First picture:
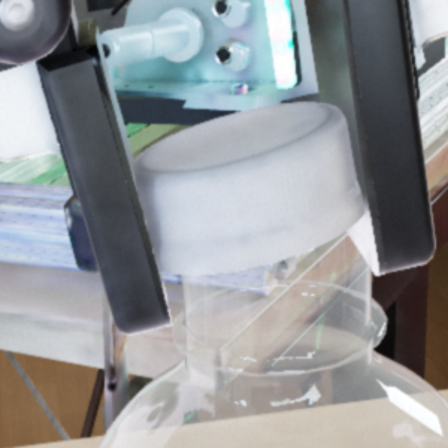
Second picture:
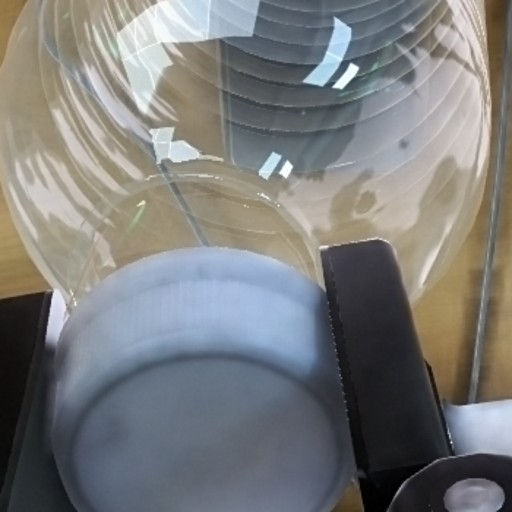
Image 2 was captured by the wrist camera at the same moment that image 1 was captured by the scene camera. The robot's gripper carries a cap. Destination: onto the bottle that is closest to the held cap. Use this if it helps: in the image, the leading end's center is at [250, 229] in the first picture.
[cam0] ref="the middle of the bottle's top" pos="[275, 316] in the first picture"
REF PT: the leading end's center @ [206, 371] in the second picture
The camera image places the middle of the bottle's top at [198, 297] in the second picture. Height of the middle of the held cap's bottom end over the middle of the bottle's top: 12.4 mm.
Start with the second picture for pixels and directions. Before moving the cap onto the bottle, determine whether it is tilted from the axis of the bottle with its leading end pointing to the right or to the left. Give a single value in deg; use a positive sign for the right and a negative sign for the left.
-9

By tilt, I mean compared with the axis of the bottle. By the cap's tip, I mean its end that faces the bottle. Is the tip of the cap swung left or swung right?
It's swung left.

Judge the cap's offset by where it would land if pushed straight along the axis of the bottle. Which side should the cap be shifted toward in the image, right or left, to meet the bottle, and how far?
Left, 3 mm

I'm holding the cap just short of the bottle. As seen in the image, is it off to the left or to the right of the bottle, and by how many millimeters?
To the right, 3 mm

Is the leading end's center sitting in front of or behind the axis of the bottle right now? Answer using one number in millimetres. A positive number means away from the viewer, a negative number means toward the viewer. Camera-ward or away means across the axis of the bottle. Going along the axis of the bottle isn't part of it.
-1

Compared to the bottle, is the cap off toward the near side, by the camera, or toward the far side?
Toward the near side, 1 mm.
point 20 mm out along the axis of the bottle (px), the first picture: [271, 169]
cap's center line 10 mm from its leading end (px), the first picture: [234, 154]
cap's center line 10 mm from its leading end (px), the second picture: [208, 443]
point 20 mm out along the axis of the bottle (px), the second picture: [164, 423]
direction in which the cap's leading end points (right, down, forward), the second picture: [-0.06, -0.57, 0.82]
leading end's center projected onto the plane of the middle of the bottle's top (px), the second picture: [224, 296]
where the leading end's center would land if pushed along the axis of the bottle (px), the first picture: [254, 317]
